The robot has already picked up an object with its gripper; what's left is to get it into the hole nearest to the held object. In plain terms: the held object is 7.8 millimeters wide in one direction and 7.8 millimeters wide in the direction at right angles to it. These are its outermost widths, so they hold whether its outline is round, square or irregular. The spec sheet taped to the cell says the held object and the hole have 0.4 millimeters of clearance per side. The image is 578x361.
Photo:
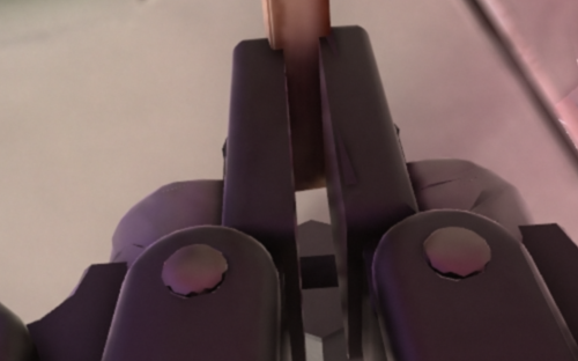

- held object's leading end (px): (307, 177)
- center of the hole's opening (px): (315, 271)
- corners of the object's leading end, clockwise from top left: (278, 167), (328, 160), (339, 187), (285, 195)
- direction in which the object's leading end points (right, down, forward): [0.08, 0.88, 0.47]
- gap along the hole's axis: 2.22 cm
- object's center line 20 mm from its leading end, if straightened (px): (298, 48)
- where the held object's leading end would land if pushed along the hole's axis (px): (316, 294)
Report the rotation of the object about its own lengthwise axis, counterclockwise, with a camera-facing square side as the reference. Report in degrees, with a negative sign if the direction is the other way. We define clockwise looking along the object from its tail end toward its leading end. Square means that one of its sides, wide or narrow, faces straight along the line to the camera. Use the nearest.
8
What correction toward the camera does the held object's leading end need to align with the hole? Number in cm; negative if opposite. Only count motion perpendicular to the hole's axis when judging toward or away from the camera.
-0.59
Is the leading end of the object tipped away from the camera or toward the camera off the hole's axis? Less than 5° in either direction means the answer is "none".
none
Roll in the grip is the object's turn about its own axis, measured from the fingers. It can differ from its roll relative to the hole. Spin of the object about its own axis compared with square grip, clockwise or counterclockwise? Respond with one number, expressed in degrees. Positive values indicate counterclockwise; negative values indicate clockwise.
7
